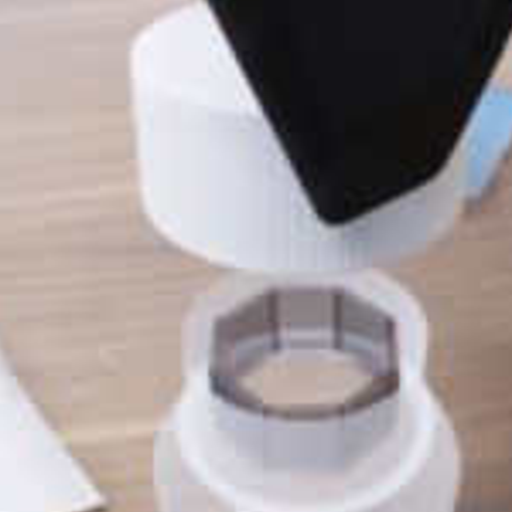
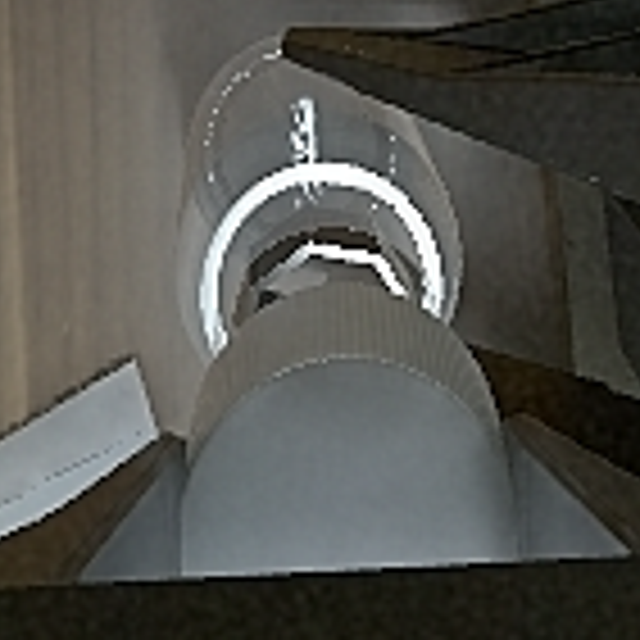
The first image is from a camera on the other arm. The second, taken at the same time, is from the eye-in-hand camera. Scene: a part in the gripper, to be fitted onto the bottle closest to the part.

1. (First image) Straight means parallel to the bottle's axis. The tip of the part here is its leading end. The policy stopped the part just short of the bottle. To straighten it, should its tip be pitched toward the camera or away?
Its tip should be pitched away from the camera.
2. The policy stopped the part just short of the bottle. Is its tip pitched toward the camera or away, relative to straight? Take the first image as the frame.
Its tip is pitched toward the camera.
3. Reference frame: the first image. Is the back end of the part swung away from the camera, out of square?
Yes
